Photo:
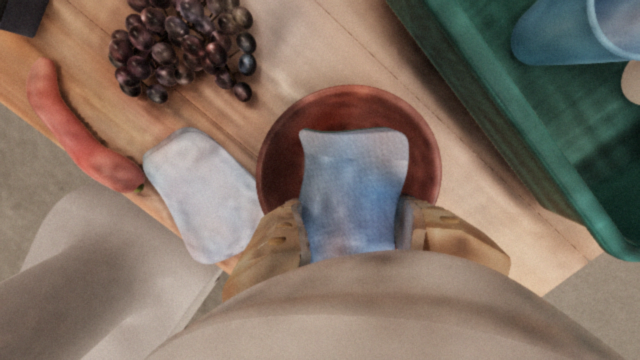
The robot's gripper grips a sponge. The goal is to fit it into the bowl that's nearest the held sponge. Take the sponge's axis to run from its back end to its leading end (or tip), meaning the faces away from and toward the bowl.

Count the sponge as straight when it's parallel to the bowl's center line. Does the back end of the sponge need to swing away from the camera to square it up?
No

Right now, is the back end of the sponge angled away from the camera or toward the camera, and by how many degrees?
Away from the camera, 3 degrees

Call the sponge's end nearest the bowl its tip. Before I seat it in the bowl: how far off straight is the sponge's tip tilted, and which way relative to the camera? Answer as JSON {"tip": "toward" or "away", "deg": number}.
{"tip": "toward", "deg": 3}

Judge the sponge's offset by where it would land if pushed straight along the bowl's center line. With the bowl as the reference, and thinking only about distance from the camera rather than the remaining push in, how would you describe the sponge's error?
Further from the camera than the target
